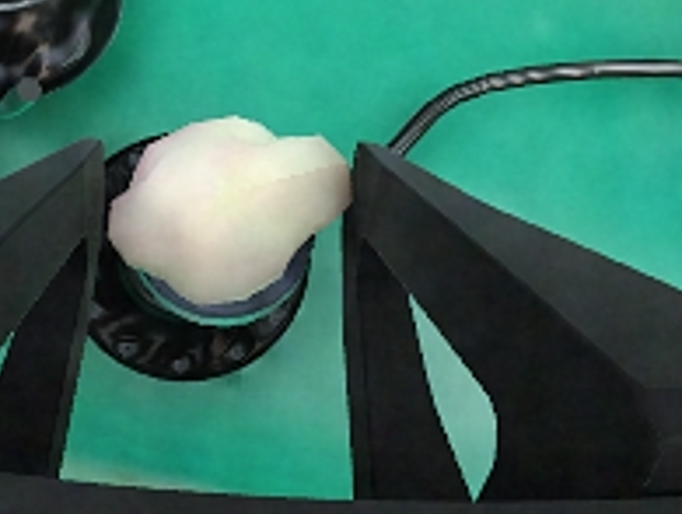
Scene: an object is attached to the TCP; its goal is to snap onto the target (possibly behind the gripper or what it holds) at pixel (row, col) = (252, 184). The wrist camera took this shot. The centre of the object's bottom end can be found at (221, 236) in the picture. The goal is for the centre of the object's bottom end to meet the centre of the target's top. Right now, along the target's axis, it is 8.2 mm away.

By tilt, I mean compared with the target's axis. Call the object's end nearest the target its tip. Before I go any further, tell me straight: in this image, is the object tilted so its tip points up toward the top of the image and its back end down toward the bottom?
No

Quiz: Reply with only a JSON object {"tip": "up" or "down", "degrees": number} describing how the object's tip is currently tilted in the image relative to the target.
{"tip": "down", "degrees": 10.5}

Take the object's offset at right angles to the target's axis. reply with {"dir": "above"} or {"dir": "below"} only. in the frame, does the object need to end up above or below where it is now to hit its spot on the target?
{"dir": "below"}

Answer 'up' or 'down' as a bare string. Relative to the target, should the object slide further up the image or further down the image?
down

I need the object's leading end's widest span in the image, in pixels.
181 px

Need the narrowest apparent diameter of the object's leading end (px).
173 px

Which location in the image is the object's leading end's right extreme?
(311, 236)

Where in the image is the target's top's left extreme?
(121, 251)

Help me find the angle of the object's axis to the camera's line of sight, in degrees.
14.8°

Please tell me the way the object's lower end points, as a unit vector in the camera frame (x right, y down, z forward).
[-0.03, 0.29, 0.96]

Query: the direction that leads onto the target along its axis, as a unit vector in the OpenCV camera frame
[-0.04, 0.11, 0.99]

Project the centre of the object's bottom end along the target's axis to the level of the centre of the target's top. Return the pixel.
(219, 240)

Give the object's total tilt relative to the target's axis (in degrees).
10.5°
